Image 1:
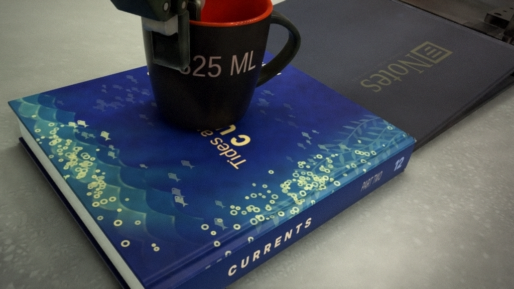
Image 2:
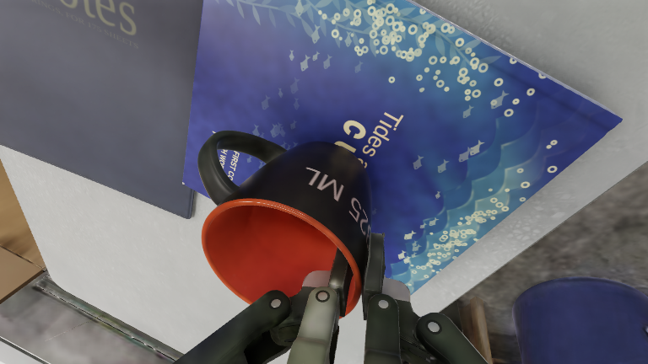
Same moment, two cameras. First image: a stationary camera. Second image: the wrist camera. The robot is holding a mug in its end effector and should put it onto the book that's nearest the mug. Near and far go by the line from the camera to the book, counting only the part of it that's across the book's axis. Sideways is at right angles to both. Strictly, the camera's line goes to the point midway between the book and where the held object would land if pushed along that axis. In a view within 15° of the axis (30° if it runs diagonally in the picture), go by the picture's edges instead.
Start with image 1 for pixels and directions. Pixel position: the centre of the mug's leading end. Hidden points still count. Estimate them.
(202, 104)
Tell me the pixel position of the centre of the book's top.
(217, 120)
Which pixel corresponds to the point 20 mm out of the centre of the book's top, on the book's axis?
(218, 98)
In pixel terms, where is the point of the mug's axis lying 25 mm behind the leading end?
(204, 76)
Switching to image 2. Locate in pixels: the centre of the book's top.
(335, 162)
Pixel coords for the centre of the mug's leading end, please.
(324, 183)
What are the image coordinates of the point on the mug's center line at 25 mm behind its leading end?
(313, 203)
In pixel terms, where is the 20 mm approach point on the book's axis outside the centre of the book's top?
(327, 176)
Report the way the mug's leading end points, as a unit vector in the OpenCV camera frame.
[0.29, -0.52, 0.80]
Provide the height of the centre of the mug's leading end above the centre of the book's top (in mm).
4.6
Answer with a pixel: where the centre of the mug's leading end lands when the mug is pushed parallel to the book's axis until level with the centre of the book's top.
(325, 180)
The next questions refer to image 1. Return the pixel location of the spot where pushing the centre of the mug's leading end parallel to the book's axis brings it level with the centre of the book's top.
(202, 109)
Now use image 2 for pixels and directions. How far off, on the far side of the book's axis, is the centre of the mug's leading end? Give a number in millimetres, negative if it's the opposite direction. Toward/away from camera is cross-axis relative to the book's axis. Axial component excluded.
18.8
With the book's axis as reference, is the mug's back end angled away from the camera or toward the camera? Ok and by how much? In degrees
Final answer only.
0.7° toward
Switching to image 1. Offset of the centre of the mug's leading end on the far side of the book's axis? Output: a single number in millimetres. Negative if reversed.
14.8
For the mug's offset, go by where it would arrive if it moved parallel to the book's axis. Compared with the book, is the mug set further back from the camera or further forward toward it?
Further back
